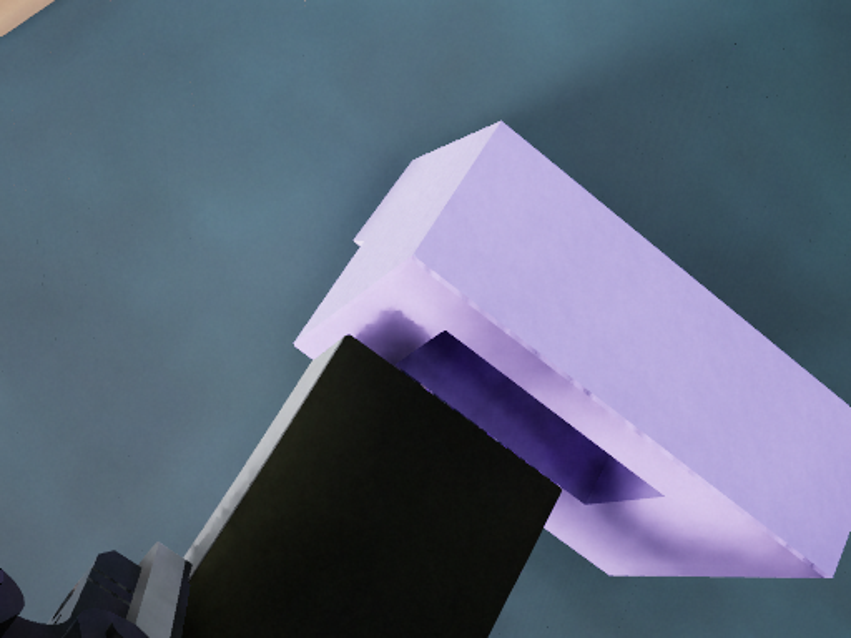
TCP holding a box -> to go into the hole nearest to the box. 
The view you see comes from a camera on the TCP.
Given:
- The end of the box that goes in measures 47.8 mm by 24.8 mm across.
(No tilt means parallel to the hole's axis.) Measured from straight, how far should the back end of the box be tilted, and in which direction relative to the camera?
3°, toward the camera

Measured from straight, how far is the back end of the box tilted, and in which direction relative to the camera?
3°, away from the camera

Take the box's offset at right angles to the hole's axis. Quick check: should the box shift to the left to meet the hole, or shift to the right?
It should shift to the right.

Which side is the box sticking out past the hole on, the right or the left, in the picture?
left

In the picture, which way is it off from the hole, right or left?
left
